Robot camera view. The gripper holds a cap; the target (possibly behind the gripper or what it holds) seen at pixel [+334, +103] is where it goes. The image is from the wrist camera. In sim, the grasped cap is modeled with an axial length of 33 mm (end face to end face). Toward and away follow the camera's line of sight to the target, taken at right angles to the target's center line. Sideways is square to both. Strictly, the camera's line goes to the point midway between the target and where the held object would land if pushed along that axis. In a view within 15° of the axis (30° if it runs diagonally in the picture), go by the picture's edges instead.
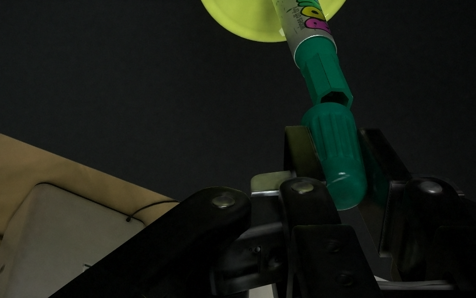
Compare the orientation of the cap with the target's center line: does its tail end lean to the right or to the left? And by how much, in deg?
left, 4°

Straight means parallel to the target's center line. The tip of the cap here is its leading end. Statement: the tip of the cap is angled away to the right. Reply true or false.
true

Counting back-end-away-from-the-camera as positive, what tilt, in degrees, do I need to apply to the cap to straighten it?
4 degrees
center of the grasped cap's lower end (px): x=326, y=124
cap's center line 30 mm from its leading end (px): x=339, y=188
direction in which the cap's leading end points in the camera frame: [0.00, -0.62, 0.78]
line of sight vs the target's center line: 39°
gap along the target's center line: 9.5 mm
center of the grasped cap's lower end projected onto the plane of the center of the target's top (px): x=320, y=106
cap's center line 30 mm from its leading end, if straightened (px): x=349, y=190
